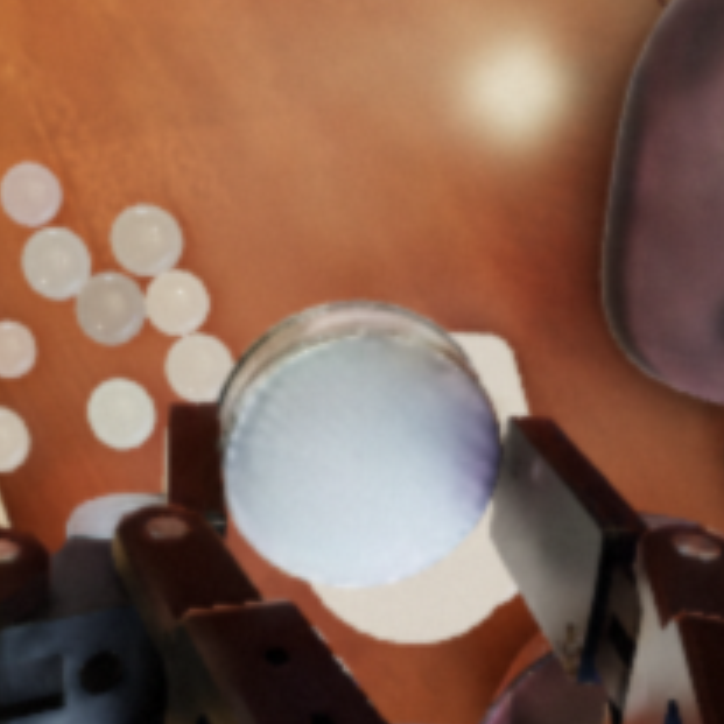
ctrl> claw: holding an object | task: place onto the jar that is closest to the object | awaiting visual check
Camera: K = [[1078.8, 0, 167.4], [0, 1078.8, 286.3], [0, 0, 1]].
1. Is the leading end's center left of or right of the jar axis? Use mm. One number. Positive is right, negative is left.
-12.7
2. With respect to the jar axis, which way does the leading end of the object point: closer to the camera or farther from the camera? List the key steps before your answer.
Leading end at (348, 432)
10 mm back along its center line: (360, 461)
If it were straight, that would be at (341, 448)
The difference has a component of 8.6 px farther from the camera
At about 6.49 px/mm, that's 8.6 / 6.49 = 1.3 mm
Its rear end leans asin(1.3 / 10) = 7° that way, so its leading end points closer to the camera
So: closer
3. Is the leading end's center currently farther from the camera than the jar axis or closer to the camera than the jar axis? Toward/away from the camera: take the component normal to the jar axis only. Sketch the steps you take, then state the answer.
Leading end at (348, 432), jar at (404, 535)
Gap along the axis ≈ 13.6 mm
Pushed straight on, it lands at (356, 412)
Its miss has a component of 105.6 px closer to the camera
Scale that way ≈ 5.68 px/mm
Offset = 105.6 / 5.68 = 18.6 mm
So: closer
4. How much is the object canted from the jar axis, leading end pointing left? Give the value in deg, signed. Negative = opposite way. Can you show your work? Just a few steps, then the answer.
Leading end at (348, 432)
10 mm back along its center line: (360, 461)
If it were straight, that would be at (341, 448)
The difference has a component of 20.8 px right
At about 6.85 px/mm, that's 20.8 / 6.85 = 3.0 mm
Its rear end leans asin(3.0 / 10) = 17° that way, so its leading end points left
So: 17
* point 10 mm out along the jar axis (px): (401, 556)
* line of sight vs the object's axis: 27 degrees
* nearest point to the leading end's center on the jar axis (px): (400, 564)
